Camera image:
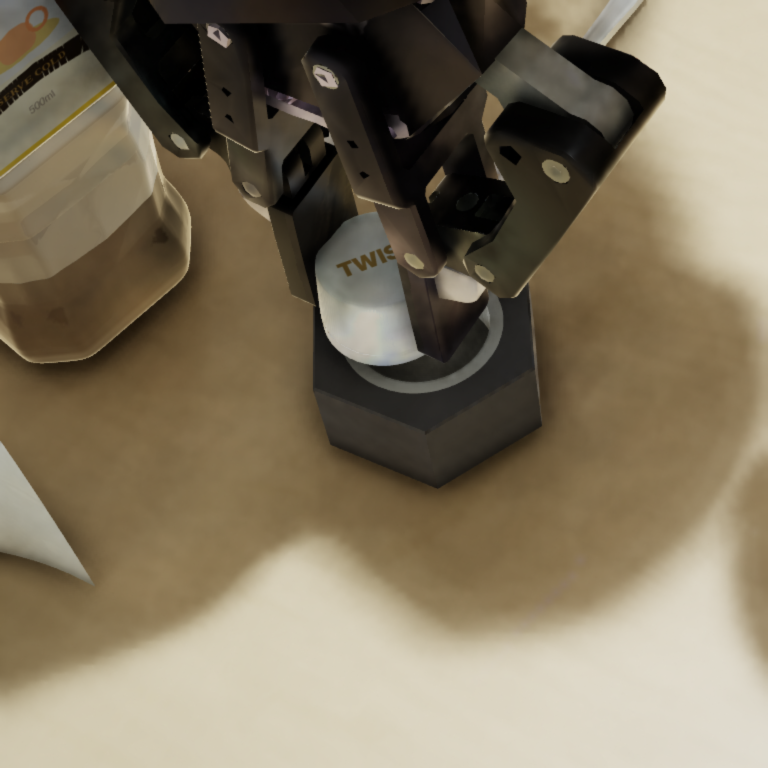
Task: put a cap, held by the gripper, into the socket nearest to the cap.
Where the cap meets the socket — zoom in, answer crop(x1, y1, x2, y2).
crop(270, 180, 600, 510)
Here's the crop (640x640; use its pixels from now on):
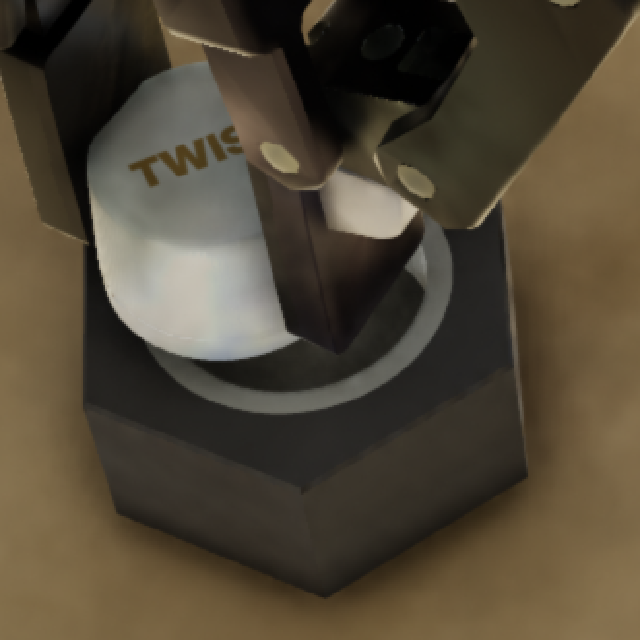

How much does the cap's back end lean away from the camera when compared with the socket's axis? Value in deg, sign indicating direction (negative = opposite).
1

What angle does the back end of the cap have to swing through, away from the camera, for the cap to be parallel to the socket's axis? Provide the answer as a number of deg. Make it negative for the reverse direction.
-1

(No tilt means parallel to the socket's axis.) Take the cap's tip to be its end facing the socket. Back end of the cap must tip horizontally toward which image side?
Left

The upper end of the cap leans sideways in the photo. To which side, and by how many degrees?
Right, 2°

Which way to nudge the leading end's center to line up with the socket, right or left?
right

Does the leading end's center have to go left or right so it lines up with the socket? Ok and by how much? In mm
6.9 mm right

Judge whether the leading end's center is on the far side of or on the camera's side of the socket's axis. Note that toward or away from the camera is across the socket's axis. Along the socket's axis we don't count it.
far side

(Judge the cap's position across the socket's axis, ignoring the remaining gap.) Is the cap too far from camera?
Yes
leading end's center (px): (230, 257)
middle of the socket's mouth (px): (292, 282)
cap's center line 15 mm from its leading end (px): (216, 184)
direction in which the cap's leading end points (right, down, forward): [0.11, 0.56, 0.82]

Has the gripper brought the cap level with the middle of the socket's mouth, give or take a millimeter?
no
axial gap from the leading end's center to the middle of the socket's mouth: 3.6 mm
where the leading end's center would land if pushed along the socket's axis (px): (234, 274)
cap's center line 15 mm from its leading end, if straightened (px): (213, 186)
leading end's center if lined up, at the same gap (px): (289, 266)
